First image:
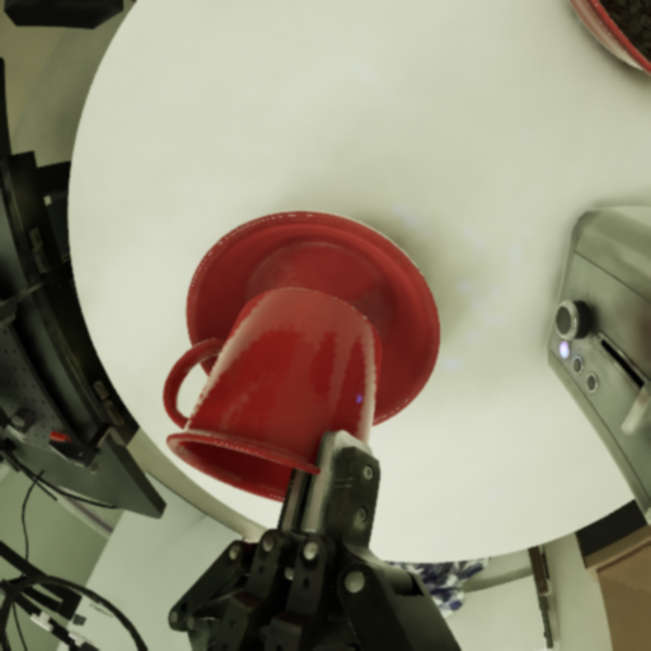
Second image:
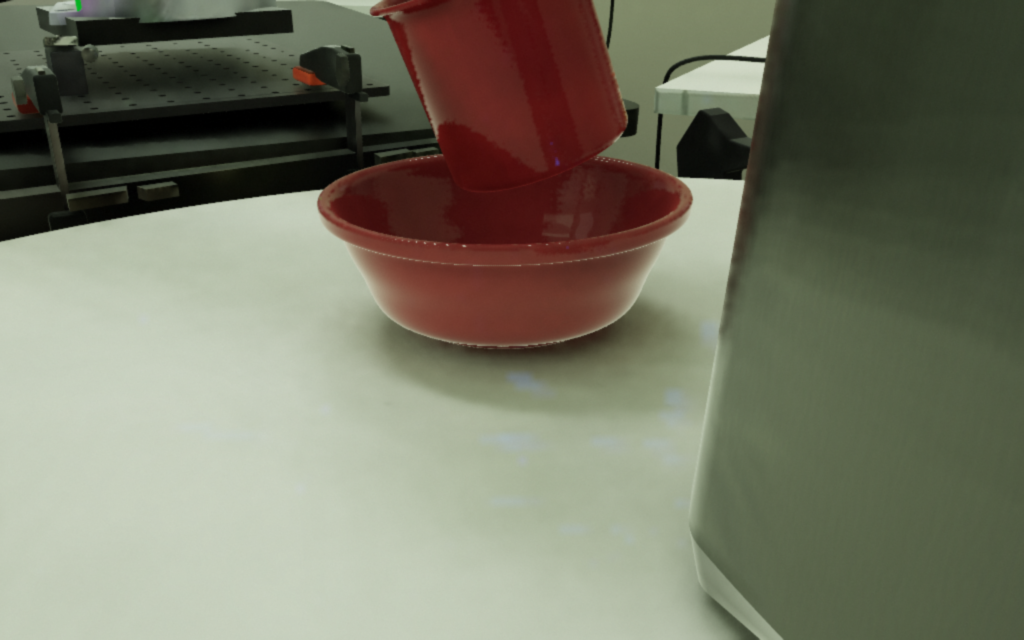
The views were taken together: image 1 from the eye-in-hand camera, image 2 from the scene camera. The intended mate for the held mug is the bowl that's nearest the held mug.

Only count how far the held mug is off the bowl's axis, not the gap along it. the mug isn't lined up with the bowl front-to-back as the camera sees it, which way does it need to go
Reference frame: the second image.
forward, toward the camera

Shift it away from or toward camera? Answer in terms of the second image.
Toward

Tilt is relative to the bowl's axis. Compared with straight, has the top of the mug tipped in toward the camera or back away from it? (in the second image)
It has tipped 4 degrees in toward the camera.

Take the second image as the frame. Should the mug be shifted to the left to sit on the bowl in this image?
Yes

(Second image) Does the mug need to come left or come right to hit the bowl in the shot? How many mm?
Left, 16.4 mm

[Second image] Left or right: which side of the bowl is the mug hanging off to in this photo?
right

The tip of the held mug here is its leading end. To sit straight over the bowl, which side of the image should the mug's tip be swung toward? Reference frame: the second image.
Left

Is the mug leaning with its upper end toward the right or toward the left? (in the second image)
Its upper end is leaning toward the left.
